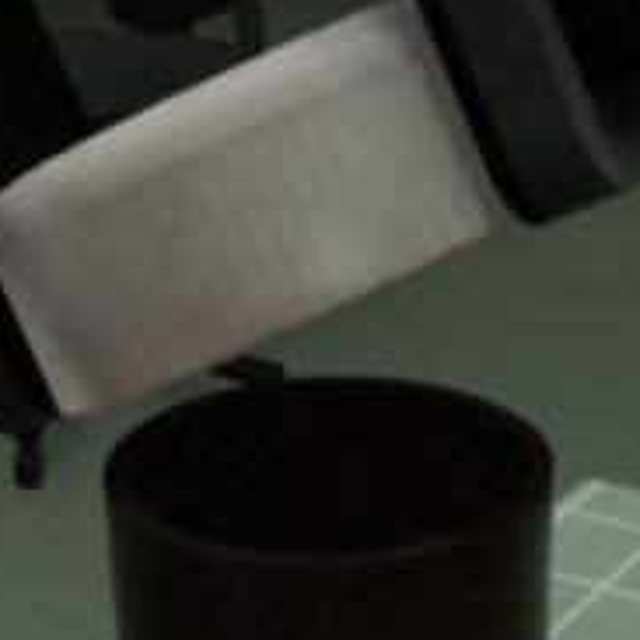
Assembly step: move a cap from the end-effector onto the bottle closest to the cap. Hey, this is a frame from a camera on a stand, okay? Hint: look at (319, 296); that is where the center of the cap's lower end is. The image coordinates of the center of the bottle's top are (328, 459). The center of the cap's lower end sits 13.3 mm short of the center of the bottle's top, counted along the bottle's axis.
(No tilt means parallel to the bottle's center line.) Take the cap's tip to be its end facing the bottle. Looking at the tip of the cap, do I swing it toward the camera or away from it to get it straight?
Away
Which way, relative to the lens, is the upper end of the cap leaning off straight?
Away from the lens
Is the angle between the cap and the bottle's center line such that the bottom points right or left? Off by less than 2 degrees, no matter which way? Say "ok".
right
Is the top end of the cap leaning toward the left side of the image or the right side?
Left side
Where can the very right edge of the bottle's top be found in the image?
(555, 453)
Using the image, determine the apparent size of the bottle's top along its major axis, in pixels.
447 px
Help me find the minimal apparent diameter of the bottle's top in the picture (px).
189 px
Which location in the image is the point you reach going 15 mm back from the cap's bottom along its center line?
(234, 108)
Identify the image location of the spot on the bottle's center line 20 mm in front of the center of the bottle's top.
(320, 208)
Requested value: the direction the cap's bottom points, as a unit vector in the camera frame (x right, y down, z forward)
[0.42, 0.90, 0.14]
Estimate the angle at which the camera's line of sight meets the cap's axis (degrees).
86 degrees
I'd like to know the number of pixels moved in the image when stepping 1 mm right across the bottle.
13.0
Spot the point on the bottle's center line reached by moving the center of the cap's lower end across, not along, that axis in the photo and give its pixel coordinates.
(323, 295)
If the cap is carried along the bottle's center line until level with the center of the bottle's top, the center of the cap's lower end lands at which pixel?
(324, 461)
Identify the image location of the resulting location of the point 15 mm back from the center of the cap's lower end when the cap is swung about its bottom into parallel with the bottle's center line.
(313, 95)
